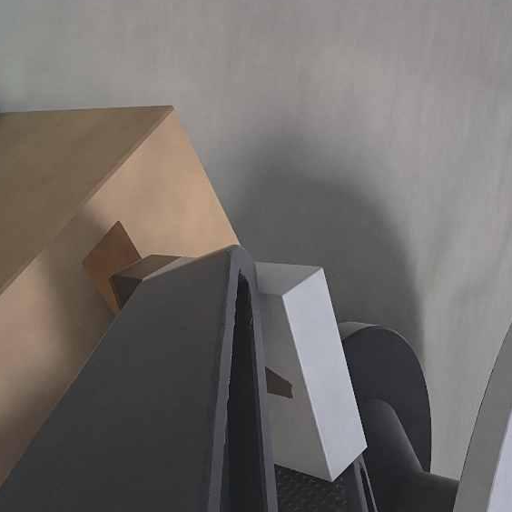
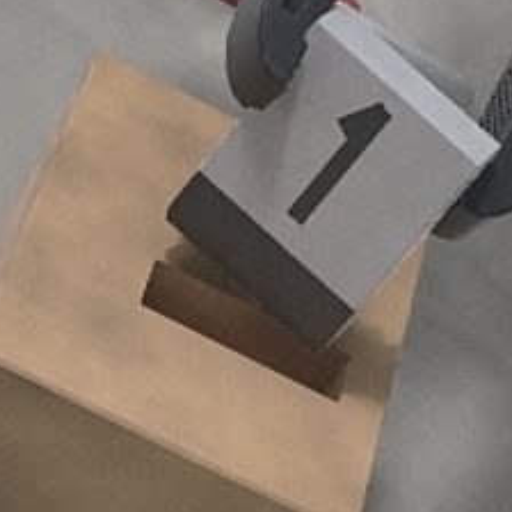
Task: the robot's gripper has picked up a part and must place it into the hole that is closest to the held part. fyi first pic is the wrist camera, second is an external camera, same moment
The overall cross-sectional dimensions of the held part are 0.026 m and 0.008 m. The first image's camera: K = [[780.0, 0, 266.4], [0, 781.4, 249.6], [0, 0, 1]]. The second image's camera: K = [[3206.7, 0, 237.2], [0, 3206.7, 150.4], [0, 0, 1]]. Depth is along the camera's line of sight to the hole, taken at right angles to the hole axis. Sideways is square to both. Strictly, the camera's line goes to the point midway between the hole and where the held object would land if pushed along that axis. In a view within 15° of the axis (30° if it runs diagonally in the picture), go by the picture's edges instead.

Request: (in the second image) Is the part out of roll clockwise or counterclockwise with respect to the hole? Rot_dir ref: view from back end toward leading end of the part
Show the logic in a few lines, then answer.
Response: Across its leading end, its midline runs from [172, 208] to [325, 347]
Matched to the hole, that would run from [163, 222] to [333, 332]
So it's rolled about 18° clockwise
So: clockwise

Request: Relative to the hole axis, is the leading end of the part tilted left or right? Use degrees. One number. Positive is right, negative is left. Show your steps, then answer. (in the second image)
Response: Leading end at [248, 278]
30 mm back along its center line: [386, 112]
If it were straight, that would be at [355, 108]
The difference has a component of 27.8 px right
At about 8.4 px/mm, that's 27.8 / 8.4 = 3.3 mm
Its back end leans asin(3.3 / 30) = 6° that way, so its leading end points left
So: -6

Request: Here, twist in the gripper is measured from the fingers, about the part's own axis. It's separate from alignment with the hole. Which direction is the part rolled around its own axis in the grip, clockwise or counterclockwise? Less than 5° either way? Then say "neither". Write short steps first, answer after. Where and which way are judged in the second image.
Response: Across its leading end, its midline runs from [172, 208] to [325, 347]
Square in the fingers, that would run from [163, 221] to [333, 333]
So it's rolled about 17° clockwise
So: clockwise

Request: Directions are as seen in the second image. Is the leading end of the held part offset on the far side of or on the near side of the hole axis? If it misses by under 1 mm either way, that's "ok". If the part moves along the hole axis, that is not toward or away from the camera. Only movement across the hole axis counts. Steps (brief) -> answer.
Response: The second image: leading end at [248, 278], hole at [246, 330]
The first image: leading end at [150, 341], hole at [140, 305]
Let g be the gap along the axis, d the offset away from the second image's camera, and s the offset to the right in the second image
s ≈ -3.2 mm
In the second image it looks 5.6 mm out along the axis: 0.79 g + 0.62 d = 5.6
In the first image it looks 2.3 mm out along the axis: 0.73 g - 0.5 d - 0.46 s = 2.3
Solving: g = 3.9 mm, d = 4.1 mm
So: far side

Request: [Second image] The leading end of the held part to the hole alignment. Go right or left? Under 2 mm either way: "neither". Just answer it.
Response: right

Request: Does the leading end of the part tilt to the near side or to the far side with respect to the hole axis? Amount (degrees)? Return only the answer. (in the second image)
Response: near side, 7°

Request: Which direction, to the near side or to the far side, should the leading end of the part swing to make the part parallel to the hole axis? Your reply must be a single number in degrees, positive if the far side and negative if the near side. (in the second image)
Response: 7
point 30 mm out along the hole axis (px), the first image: [302, 331]
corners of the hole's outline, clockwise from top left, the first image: [118, 219], [191, 341], [161, 384], [80, 262]
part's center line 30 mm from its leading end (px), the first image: [297, 370]
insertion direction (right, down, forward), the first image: [-0.82, -0.07, 0.57]
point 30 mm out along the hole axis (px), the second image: [353, 162]
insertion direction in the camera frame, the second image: [-0.42, 0.70, 0.58]
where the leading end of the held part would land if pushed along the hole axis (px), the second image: [235, 299]
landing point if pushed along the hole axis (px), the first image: [131, 337]
